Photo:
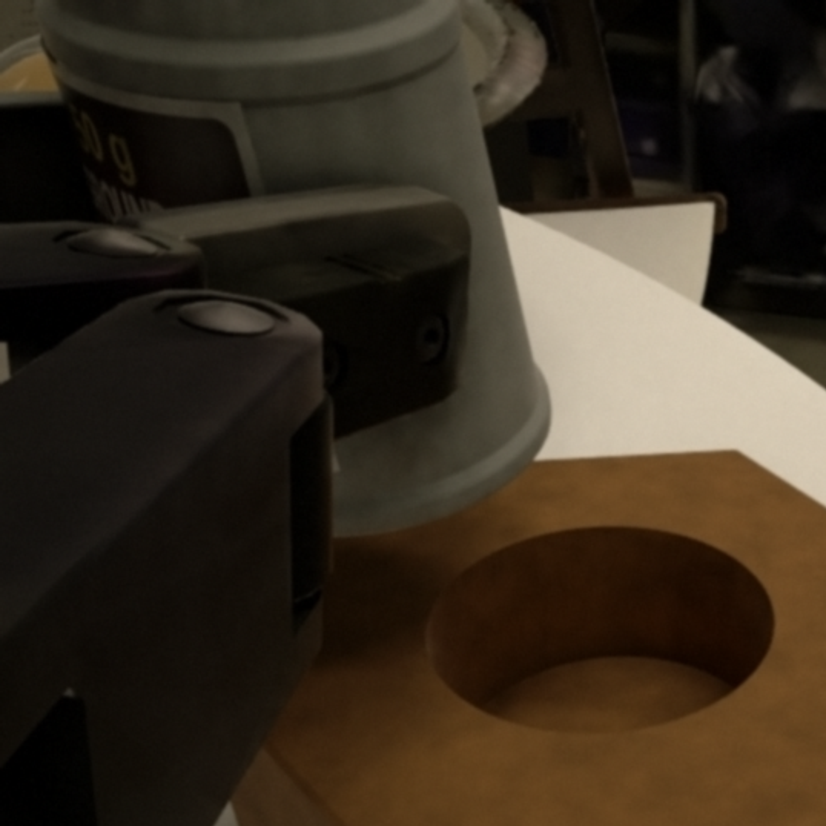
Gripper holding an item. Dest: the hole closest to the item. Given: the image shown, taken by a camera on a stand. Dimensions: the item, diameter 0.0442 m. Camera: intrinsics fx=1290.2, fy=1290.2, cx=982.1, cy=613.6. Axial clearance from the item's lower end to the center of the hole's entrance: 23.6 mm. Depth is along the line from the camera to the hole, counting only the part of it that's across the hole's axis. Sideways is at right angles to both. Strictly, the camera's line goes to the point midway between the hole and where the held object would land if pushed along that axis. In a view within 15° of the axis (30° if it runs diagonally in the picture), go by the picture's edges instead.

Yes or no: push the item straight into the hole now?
No. Tilt the item's tail end 2° right and 4° away from the camera, pivoting on its bottom. Move the item 0.0259 m right and 0.0137 m toward the camera. Then slide it straight in.
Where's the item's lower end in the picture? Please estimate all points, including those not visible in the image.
(369, 430)
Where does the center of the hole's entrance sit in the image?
(605, 619)
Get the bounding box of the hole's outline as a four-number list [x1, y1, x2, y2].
[425, 526, 774, 733]
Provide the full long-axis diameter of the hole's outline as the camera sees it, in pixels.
349 px
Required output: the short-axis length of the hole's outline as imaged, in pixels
206 px
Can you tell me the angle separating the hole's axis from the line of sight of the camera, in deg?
52°
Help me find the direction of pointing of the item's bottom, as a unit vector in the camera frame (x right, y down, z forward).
[-0.11, 0.74, 0.67]
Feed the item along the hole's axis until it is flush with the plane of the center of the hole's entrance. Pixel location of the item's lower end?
(397, 581)
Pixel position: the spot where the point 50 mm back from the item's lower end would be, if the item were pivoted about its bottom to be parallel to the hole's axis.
(290, 4)
